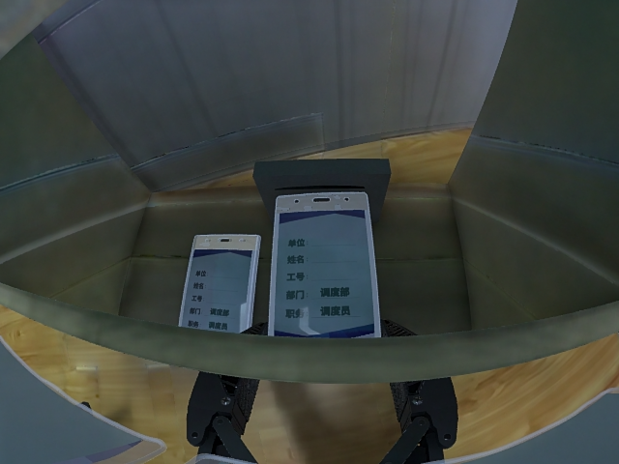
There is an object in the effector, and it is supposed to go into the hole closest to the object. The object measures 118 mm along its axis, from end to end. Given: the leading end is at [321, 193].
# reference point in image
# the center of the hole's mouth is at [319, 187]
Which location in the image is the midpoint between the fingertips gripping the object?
[324, 316]
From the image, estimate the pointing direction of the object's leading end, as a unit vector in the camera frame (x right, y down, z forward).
[0.00, -0.89, 0.46]
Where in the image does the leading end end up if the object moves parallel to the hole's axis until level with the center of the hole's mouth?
[321, 187]
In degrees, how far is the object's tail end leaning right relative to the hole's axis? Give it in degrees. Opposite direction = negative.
1.8
